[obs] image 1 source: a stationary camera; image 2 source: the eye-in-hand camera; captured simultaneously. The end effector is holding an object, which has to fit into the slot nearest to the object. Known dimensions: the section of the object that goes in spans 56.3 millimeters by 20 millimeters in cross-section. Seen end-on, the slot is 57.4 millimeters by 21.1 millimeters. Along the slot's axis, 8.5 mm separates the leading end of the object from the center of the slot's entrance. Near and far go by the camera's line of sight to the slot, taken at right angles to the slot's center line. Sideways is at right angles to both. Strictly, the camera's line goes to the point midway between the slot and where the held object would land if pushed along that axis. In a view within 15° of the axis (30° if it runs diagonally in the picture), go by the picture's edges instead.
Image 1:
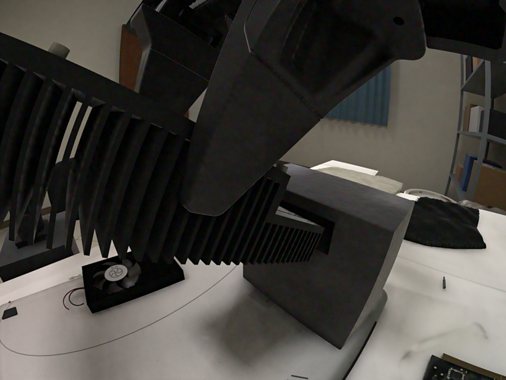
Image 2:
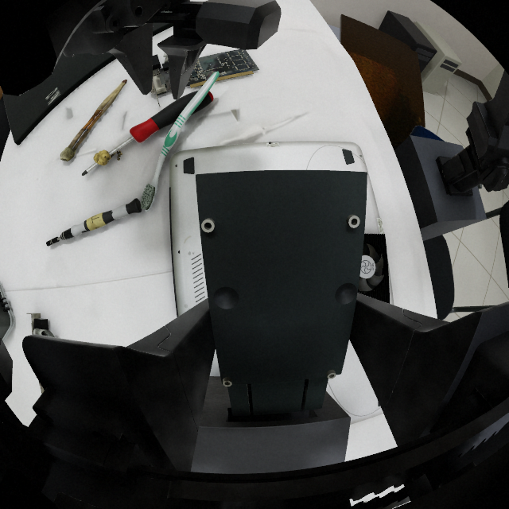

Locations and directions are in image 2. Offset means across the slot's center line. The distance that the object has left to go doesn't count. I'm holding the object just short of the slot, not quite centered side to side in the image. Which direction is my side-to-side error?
Rightward.

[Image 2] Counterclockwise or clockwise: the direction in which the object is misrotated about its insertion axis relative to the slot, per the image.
clockwise

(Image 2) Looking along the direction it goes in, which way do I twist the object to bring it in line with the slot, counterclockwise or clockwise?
Twist it 2° counterclockwise.

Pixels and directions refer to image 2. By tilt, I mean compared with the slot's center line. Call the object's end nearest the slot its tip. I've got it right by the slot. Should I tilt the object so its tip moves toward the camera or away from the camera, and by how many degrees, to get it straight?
Tip toward the camera, 28°

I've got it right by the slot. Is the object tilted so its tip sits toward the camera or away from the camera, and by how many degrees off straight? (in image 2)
Tip away from the camera, 28°
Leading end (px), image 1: [277, 224]
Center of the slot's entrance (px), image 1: [291, 220]
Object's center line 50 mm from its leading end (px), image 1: [214, 209]
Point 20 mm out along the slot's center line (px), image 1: [267, 231]
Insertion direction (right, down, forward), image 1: [0.76, -0.21, 0.61]
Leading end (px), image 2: [276, 401]
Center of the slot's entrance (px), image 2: [270, 413]
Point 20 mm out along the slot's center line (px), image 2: [271, 386]
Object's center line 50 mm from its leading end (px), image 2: [277, 346]
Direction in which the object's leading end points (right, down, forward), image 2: [0.04, 0.94, 0.33]
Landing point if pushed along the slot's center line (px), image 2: [276, 412]
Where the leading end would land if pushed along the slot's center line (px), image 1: [287, 219]

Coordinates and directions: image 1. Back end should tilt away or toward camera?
away

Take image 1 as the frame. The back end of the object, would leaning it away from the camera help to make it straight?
Yes
